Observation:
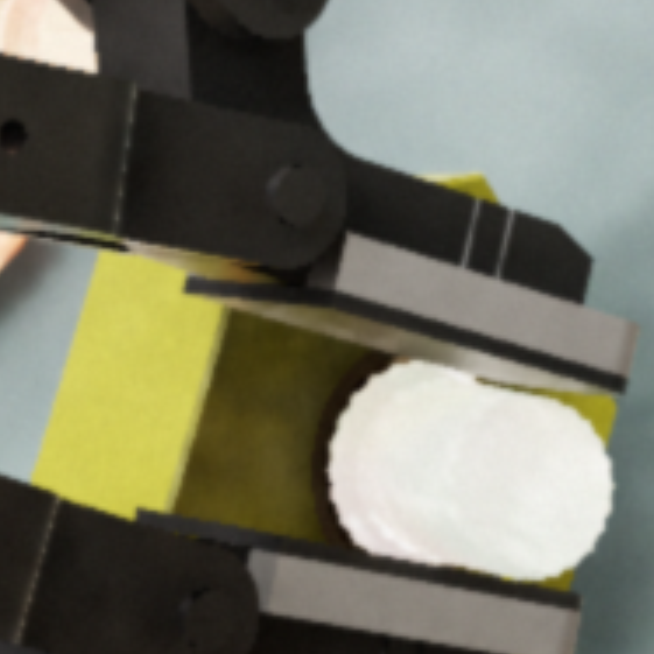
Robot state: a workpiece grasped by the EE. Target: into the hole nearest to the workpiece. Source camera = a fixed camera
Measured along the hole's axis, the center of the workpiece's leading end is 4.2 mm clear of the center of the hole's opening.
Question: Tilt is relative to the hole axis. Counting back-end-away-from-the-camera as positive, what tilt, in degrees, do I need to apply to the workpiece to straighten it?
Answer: 11 degrees
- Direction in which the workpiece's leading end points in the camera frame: [-0.53, -0.07, 0.85]
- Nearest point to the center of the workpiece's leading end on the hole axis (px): (435, 468)
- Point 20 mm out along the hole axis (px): (551, 476)
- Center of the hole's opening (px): (405, 466)
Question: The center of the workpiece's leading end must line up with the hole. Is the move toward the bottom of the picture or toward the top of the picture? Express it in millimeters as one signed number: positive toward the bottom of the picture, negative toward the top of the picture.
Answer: 0
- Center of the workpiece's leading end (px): (411, 462)
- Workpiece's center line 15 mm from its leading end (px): (497, 475)
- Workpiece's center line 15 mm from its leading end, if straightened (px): (522, 470)
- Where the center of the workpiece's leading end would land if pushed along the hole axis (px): (382, 460)
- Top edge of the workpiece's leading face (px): (421, 358)
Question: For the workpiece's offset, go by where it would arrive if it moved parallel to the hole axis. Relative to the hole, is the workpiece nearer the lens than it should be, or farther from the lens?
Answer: Nearer
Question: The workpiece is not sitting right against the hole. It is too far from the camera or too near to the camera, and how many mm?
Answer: Too near to the camera, by 3 mm.
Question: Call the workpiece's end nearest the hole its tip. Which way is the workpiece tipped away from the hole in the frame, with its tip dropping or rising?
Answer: rising
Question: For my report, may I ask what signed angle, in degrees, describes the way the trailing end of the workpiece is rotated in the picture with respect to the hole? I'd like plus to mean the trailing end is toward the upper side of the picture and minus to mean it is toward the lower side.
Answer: -3°
